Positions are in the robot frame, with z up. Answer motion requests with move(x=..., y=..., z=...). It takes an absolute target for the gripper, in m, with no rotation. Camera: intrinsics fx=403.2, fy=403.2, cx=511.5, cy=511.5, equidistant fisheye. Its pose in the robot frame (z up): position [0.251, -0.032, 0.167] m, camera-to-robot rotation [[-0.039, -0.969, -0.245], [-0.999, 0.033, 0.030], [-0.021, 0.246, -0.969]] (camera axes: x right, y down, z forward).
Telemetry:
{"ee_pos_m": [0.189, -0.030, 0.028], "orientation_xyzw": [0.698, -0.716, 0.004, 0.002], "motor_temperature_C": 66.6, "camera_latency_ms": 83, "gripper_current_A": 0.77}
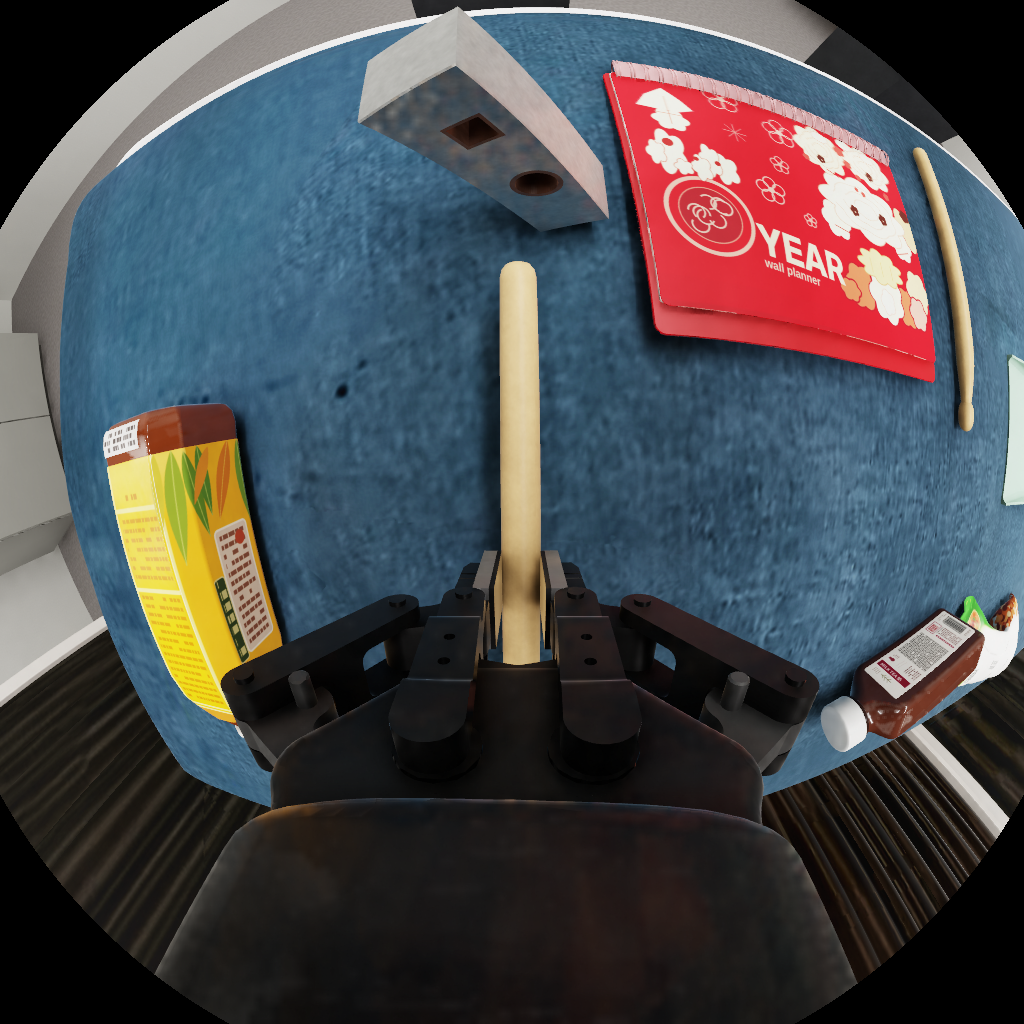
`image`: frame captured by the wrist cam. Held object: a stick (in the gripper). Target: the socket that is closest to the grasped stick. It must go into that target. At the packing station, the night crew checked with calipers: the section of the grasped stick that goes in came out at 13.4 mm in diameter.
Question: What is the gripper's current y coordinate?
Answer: -0.030
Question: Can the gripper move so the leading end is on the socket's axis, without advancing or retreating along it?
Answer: move(x=0.189, y=-0.038, z=0.037)
